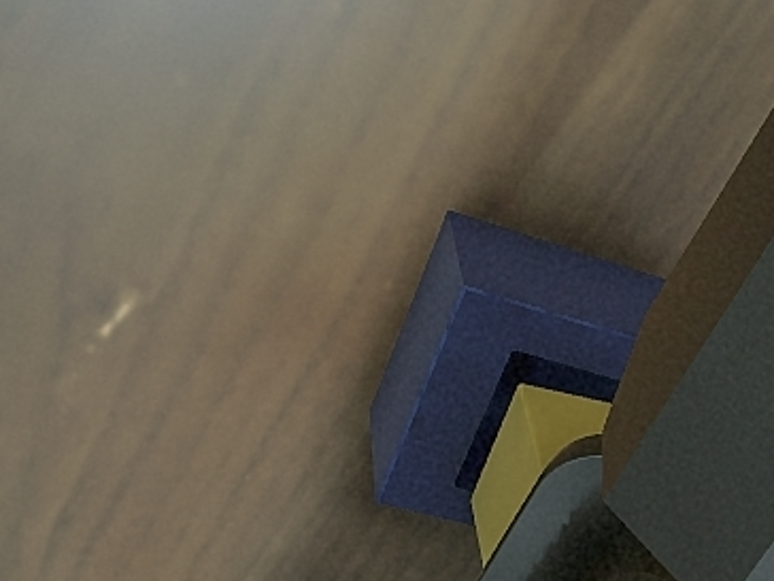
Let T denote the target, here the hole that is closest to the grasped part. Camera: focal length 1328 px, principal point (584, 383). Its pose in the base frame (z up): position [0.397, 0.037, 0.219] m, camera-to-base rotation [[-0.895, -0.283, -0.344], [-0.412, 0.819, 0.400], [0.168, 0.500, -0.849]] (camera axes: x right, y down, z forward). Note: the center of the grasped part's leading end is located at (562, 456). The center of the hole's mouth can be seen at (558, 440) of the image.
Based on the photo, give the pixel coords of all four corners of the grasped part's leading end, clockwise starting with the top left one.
(518, 381), (656, 411), (602, 524), (469, 499)
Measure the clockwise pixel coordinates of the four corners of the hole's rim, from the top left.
(512, 349), (665, 393), (600, 523), (452, 486)
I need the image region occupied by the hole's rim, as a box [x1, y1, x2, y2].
[452, 349, 665, 523]
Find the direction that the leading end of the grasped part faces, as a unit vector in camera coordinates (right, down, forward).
[-0.19, -0.55, 0.82]
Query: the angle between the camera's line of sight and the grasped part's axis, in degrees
38°
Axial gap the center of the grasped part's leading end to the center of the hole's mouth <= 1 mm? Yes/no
no
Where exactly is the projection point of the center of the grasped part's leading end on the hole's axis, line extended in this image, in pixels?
(562, 455)
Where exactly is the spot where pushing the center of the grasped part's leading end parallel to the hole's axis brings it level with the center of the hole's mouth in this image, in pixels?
(557, 441)
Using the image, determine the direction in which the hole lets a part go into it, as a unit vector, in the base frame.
[0.00, 0.00, -1.00]
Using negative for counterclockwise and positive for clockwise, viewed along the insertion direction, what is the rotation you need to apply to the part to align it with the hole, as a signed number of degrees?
+2°
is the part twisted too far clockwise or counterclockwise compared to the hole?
counterclockwise
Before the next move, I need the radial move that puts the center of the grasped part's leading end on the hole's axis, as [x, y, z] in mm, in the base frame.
[-0.1, -0.2, 0.0]
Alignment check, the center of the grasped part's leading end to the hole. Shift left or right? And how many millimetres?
right, 0.1 mm
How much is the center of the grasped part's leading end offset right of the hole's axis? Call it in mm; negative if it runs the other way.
-0.1
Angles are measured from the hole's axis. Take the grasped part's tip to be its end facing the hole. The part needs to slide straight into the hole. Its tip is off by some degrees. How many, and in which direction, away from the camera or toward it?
4 degrees, toward the camera.
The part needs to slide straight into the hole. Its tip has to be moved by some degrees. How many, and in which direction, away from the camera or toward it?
4 degrees, away from the camera.
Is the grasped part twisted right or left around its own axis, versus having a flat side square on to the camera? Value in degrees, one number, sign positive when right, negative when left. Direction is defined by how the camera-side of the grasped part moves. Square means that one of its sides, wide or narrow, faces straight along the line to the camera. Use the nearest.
+34
